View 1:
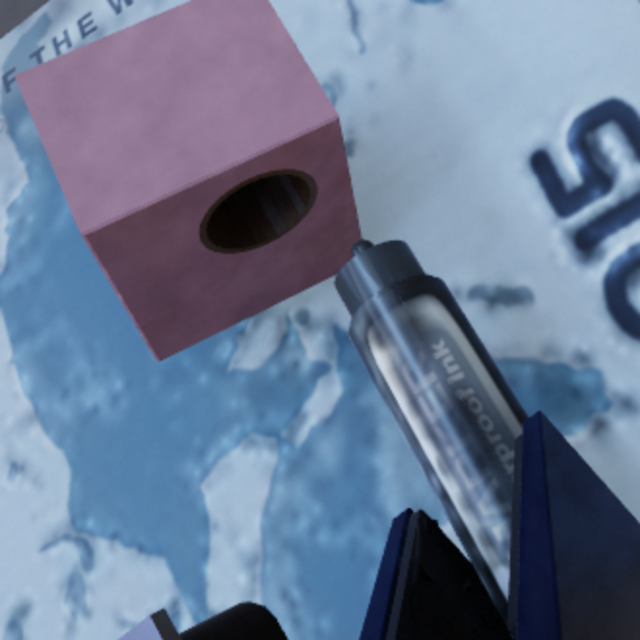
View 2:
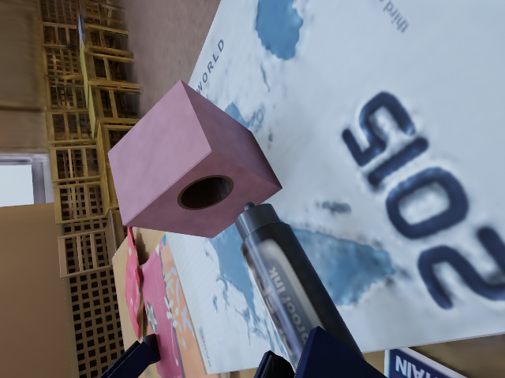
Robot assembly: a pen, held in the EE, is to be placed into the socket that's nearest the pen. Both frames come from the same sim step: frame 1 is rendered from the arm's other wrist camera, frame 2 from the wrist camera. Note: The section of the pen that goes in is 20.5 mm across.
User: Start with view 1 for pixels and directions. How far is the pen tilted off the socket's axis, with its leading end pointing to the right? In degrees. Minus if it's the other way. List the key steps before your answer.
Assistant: Leading end at x=357, y=242
50 mm back along its center line: x=491, y=471
If it were straight, that would be at x=488, y=469
The difference has a component of 2.0 px to the right
At about 5.92 px/mm, that's 2.0 / 5.92 = 0.3 mm
Its rear end leans asin(0.3 / 50) = 0° that way
Answer: 0
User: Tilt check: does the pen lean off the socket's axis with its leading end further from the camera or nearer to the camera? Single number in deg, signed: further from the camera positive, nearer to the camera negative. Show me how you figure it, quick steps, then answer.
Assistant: Leading end at x=357, y=242
50 mm back along its center line: x=491, y=471
If it were straight, that would be at x=488, y=469
The difference has a component of 3.6 px further from the camera
At about 1.65 px/mm, that's 3.6 / 1.65 = 2.2 mm
Its rear end leans asin(2.2 / 50) = 3° that way, so its leading end points nearer to the camera
Answer: -3
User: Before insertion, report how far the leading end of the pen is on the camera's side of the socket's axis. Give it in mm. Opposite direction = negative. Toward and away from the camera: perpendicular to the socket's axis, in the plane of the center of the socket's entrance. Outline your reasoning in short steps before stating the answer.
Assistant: View 1: leading end at x=357, y=242, socket at x=259, y=212
View 2: leading end at x=247, y=202, socket at x=206, y=193
Let g be the gap along the axis, d the offset away from view 1's camera, and s the offset to the right in view 1
s ≈ 13.7 mm
In view 1 it looks 13.7 mm out along the axis: 0.85 g + 0.52 d - 0.02 s = 13.7
In view 2 it looks 13.5 mm across the axis (right is positive): 0.62 d + 0.78 s = 13.5
Solving: g = 13.7 mm, d = 4.5 mm
Answer: -4.5
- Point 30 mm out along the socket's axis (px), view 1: x=326, y=338
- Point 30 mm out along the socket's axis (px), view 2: x=231, y=257
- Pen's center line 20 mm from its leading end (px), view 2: x=270, y=247
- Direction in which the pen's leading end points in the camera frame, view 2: [-0.42, -0.79, 0.44]
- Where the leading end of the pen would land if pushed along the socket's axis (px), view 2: x=235, y=175
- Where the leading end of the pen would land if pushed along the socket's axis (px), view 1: x=327, y=188
